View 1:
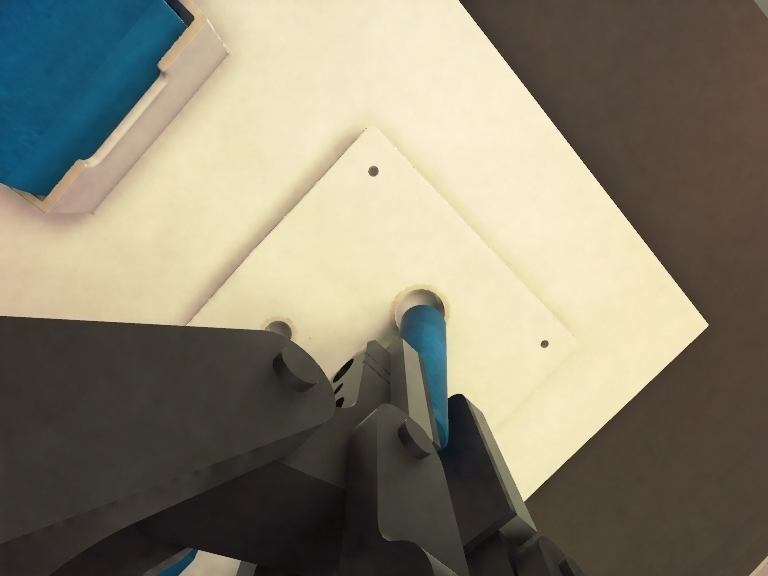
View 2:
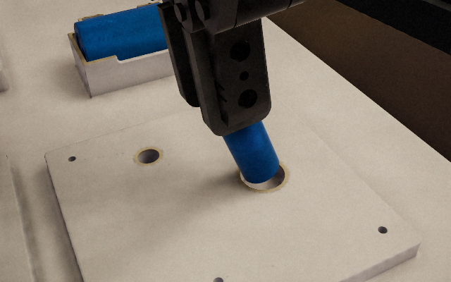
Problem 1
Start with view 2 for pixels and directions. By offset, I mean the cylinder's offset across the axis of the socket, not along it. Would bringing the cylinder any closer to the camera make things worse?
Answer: Yes
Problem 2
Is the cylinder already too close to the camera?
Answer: Yes
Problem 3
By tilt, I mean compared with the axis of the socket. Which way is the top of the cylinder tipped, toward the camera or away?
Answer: toward
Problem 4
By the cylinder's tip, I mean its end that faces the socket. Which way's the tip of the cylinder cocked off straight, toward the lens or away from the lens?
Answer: Away
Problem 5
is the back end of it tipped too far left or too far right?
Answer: left
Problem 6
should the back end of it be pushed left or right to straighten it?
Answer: right
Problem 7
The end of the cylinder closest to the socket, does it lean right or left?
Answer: It leans right.
